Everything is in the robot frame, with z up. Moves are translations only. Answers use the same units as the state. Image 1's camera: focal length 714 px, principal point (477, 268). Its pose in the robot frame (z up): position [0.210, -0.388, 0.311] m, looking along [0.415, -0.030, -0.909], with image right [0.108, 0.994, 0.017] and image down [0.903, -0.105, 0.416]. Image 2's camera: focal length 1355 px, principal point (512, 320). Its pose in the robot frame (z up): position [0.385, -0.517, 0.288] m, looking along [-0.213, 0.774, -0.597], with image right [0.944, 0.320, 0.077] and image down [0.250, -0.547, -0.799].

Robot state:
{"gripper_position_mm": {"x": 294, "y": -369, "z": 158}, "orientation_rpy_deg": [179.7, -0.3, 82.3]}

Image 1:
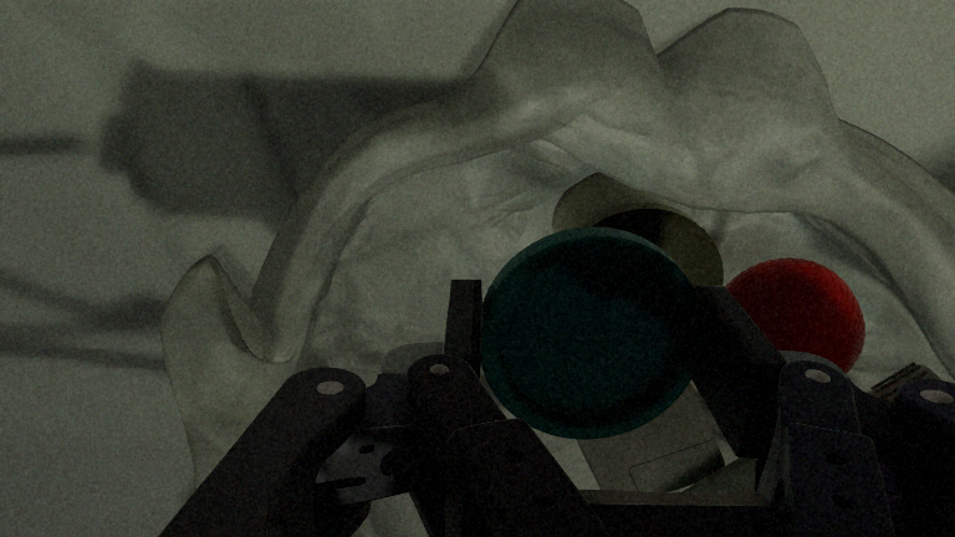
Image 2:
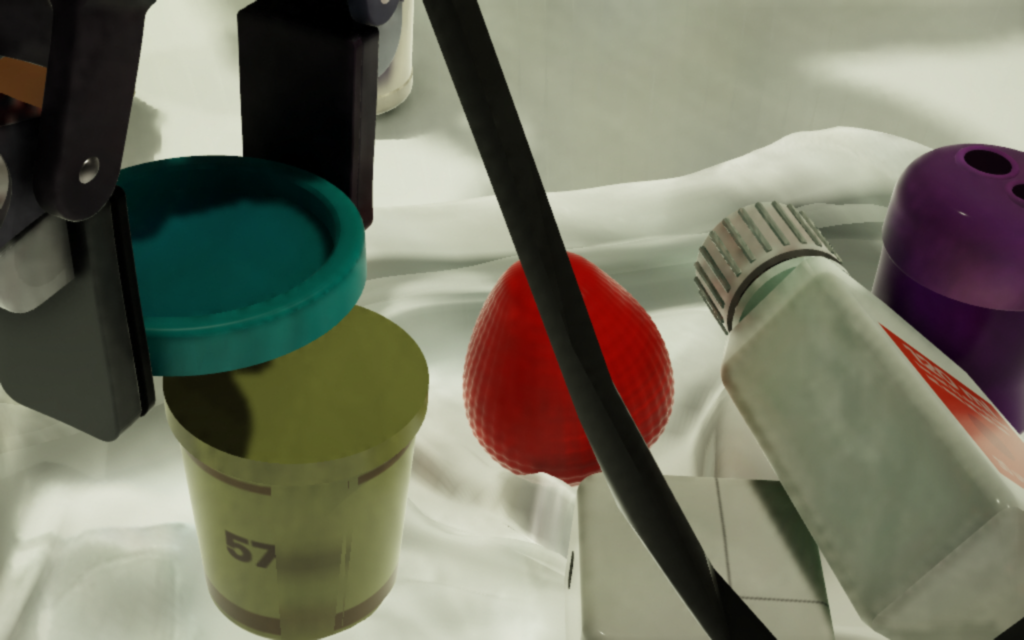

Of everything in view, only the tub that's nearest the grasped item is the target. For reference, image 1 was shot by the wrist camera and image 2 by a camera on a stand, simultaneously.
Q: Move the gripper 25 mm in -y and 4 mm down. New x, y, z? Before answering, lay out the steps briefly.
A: Now at {"x": 294, "y": -369, "z": 158}
Move by {"x": 0, "y": -25, "z": -4}
x: 294 + 0 = 294
y: -369 - 25 = -394
z: 158 - 4 = 154
Answer: {"x": 294, "y": -394, "z": 154}
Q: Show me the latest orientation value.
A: [179.7, -0.3, 82.3]
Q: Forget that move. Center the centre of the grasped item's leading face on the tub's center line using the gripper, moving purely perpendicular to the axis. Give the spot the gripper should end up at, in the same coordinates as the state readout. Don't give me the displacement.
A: {"x": 300, "y": -350, "z": 158}
